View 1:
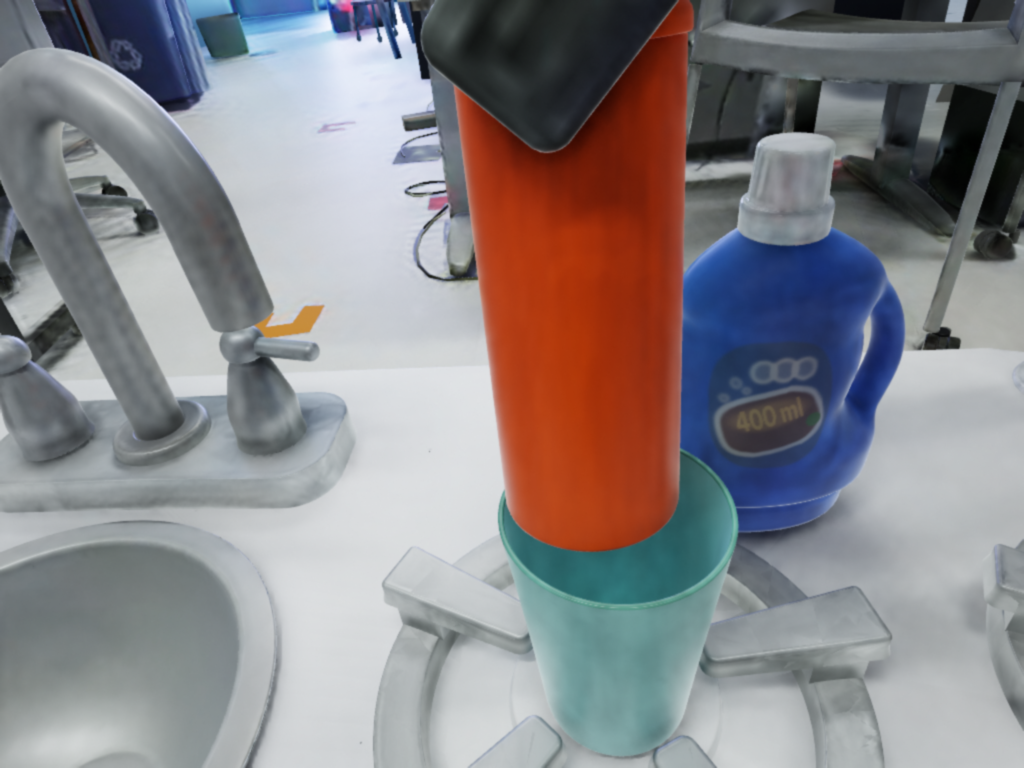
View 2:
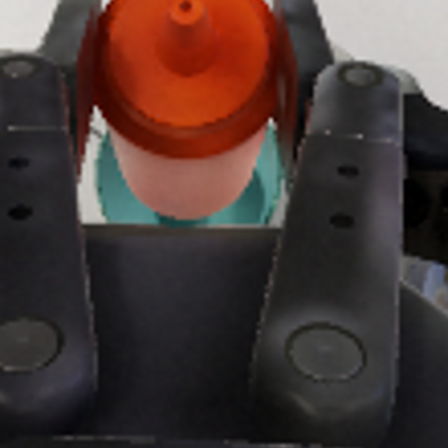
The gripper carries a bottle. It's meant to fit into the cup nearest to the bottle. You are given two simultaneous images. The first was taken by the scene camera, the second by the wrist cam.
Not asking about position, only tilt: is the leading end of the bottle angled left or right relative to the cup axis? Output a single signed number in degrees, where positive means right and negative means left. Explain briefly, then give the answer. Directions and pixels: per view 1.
Leading end at (591, 494)
50 mm back along its center line: (578, 260)
If it were straight, that would be at (583, 272)
The difference has a component of 6.3 px left
At about 6.09 px/mm, that's 6.3 / 6.09 = 1.0 mm
Its top leans asin(1.0 / 50) = 1° that way, so its leading end points right
Answer: 1
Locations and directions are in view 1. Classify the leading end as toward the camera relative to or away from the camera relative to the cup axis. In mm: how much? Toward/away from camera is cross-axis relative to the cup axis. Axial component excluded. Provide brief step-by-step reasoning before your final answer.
Leading end at (591, 494), cup at (614, 508)
Gap along the axis ≈ 3.5 mm
Pushed straight in, it lands at (591, 506)
Its miss has a component of 1.9 px away from the camera
Scale that way ≈ 3.52 px/mm
Offset = 1.9 / 3.52 = 0.5 mm
Answer: away, 0.5 mm
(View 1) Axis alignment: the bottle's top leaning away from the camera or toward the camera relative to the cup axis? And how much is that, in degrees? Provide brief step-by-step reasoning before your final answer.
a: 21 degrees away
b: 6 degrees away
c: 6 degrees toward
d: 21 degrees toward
If it were straight, the bottle would be seen about 45° from end-on
It's seen about 51° from end-on
Its top leans 51 - 45 = 6° away from the camera, so its leading end points toward the camera
Answer: b
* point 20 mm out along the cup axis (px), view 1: (614, 433)
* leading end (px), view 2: (187, 149)
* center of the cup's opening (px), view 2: (187, 170)
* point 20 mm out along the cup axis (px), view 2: (179, 158)
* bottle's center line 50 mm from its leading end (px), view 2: (187, 103)
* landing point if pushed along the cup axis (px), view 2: (188, 151)
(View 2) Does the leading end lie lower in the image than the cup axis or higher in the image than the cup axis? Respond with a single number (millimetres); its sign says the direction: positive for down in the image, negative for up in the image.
-4.8
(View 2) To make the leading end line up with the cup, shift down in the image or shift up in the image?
down
